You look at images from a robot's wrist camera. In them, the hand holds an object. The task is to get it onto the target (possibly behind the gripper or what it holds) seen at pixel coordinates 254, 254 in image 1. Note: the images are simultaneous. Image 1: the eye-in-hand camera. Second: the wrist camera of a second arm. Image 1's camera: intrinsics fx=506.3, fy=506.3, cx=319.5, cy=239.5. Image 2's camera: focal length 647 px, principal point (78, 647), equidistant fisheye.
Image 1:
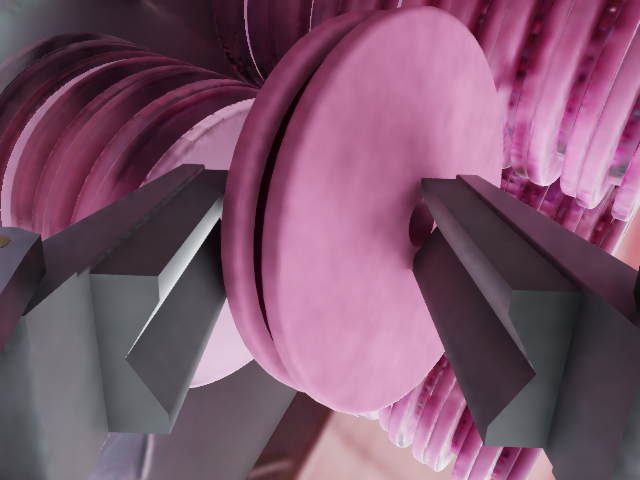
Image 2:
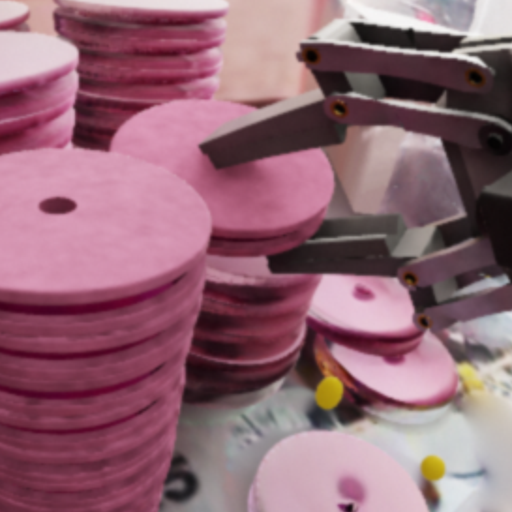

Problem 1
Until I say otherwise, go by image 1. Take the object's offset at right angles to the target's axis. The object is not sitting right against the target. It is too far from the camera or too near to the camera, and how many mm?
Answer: Too near to the camera, by 11.0 mm.
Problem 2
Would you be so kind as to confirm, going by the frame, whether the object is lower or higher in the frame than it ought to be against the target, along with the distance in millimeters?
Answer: Higher, 23.3 mm
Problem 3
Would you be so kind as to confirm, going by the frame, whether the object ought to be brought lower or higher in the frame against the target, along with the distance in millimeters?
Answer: Lower, 23.3 mm
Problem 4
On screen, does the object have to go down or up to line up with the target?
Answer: Down
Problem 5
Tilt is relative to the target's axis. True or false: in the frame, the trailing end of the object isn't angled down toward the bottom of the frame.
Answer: True
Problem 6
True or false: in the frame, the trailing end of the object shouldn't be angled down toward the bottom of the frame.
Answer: False
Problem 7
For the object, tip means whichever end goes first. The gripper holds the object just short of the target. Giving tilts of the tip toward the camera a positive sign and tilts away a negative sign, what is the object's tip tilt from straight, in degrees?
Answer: -10°
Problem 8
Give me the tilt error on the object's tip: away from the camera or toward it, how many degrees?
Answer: Away from the camera, 10°
